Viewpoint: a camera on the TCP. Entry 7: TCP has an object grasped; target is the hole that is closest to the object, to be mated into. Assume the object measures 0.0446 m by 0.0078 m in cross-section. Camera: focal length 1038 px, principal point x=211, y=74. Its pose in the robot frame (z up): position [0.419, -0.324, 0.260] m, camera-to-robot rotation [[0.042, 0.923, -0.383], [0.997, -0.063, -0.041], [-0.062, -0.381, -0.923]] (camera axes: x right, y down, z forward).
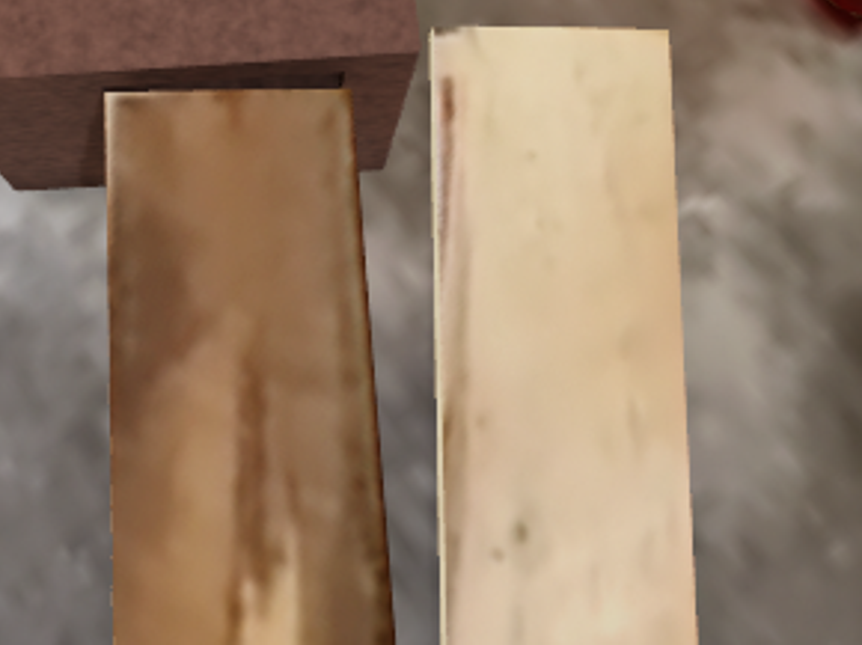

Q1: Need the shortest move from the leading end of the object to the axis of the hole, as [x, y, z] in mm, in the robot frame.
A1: [0.0, -1.0, -6.4]
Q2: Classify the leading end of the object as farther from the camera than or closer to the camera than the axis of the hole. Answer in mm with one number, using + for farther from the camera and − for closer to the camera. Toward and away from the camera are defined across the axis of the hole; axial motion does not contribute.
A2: -6
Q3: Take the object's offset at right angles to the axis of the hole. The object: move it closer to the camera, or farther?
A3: Farther
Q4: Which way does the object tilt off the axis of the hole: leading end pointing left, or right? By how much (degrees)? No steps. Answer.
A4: right, 0.4°
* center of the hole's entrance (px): x=223, y=88
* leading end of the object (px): x=228, y=94
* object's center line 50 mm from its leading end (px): x=241, y=375
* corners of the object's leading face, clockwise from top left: x=104, y=91, x=351, y=82, x=347, y=97, x=109, y=106
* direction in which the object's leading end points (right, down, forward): [-0.04, -0.92, 0.38]
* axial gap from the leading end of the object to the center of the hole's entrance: 4 mm
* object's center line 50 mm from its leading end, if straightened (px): x=242, y=375
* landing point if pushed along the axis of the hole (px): x=227, y=75
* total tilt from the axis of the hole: 0.4°
